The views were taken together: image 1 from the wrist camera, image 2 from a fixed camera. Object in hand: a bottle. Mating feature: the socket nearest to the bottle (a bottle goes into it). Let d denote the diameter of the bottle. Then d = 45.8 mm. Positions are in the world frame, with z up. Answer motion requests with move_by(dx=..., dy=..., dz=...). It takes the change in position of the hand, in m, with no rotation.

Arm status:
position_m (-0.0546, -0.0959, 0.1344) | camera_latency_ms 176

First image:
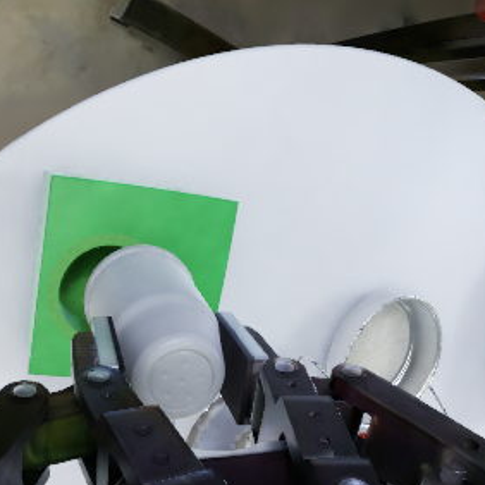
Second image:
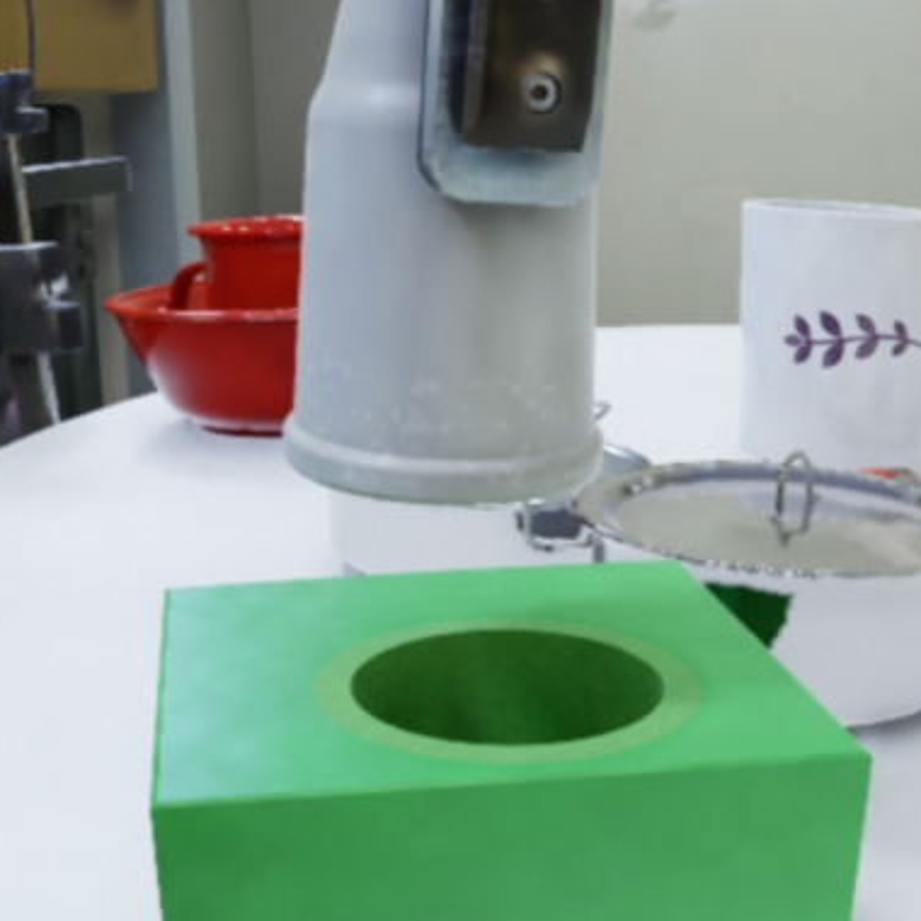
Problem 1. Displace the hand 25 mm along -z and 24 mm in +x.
move_by(dx=0.0240, dy=0.0000, dz=-0.0250)
